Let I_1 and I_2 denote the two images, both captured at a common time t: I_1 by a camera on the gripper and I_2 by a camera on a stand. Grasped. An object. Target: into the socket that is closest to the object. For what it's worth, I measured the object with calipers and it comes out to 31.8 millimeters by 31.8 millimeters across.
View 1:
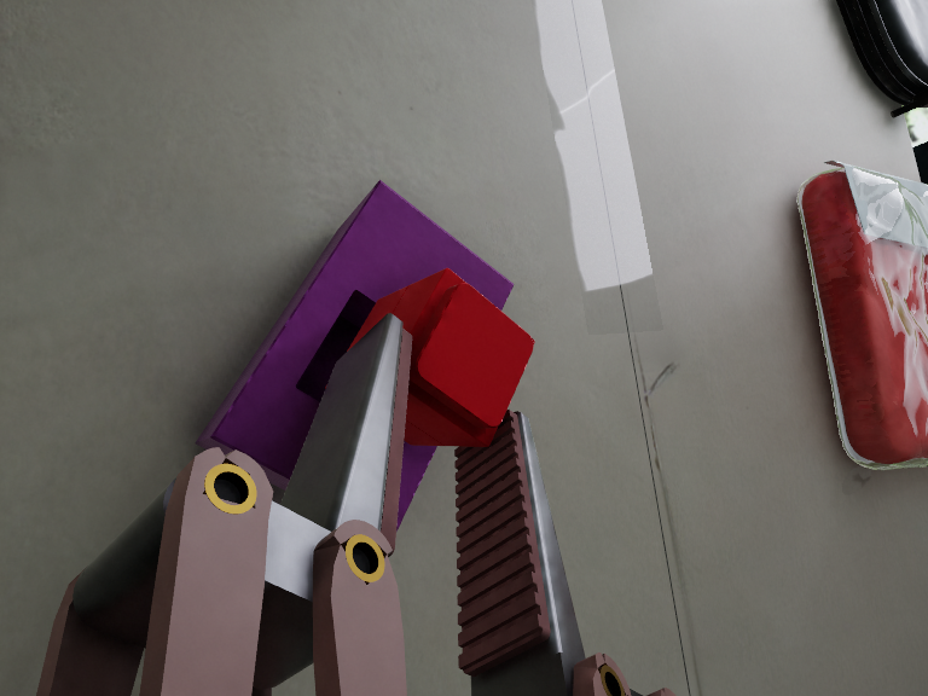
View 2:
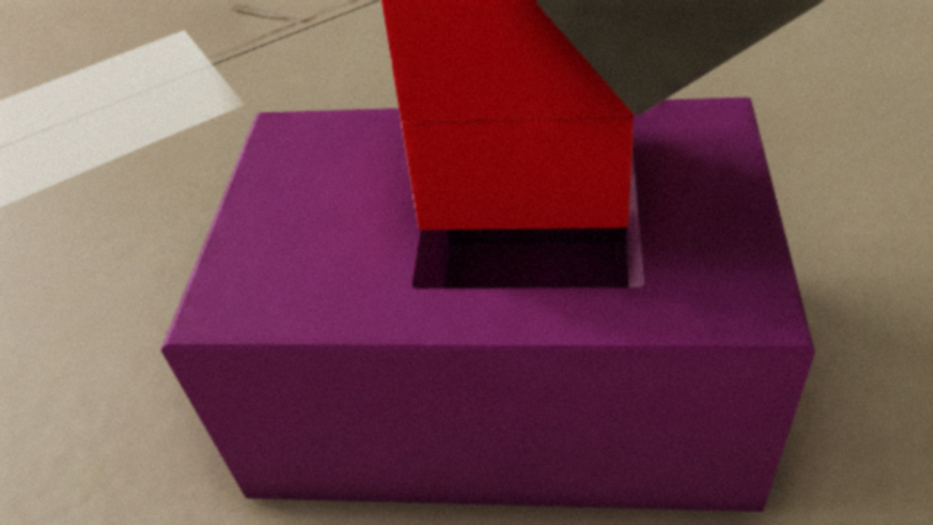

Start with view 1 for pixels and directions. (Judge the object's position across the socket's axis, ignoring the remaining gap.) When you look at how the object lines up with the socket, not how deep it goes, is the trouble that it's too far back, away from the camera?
Yes

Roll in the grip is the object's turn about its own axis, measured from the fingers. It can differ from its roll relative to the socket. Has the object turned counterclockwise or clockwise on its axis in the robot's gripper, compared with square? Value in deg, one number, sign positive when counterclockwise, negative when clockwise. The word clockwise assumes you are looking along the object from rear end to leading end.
0

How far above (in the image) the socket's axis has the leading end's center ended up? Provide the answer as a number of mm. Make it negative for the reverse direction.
-3.3

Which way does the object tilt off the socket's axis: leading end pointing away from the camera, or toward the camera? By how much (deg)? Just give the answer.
toward, 3 degrees

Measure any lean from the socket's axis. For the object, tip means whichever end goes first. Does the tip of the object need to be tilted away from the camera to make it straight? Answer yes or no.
yes

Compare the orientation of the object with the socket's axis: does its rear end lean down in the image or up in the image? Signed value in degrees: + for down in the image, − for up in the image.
+4

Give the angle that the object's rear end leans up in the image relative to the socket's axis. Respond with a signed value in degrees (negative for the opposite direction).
-4
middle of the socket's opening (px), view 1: (376, 367)
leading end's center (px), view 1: (395, 372)
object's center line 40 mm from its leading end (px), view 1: (472, 356)
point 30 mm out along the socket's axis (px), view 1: (418, 350)
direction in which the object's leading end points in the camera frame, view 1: [-0.56, 0.13, 0.82]
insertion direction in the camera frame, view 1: [-0.49, 0.18, 0.85]
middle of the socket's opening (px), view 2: (529, 208)
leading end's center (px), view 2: (525, 168)
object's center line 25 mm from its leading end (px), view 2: (518, 26)
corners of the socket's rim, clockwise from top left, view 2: (434, 143), (631, 138), (644, 287), (411, 288)
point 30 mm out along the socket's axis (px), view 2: (520, 50)
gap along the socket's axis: 4.8 mm
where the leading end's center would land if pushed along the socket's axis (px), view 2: (527, 189)
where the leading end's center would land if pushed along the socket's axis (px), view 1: (389, 374)

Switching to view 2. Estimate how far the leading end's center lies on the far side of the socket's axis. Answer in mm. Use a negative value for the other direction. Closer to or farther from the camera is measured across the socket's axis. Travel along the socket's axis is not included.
+4.6
